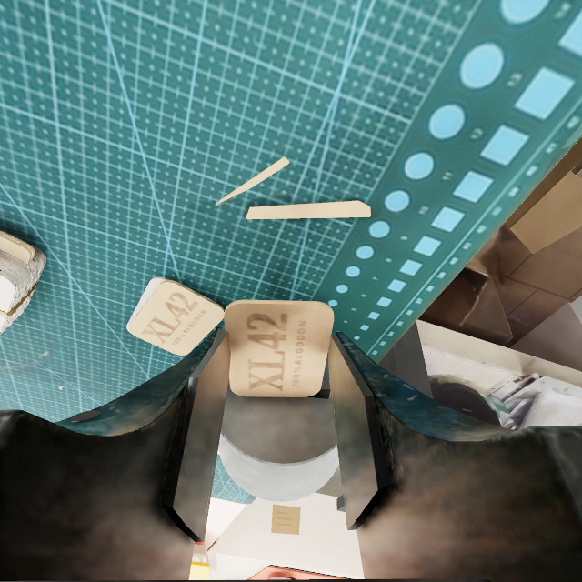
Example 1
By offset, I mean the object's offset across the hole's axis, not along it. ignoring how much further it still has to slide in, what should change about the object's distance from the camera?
make it farther
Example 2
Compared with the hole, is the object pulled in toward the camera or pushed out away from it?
Pulled in
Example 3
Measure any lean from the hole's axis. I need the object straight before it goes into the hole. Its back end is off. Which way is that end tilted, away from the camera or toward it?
Away from the camera.
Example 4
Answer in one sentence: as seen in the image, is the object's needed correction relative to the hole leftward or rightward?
Its needed correction is rightward.
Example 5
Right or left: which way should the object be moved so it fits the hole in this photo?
right
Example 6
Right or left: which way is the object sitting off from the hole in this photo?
left
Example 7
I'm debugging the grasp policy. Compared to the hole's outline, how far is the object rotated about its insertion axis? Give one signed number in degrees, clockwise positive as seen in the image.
-5°
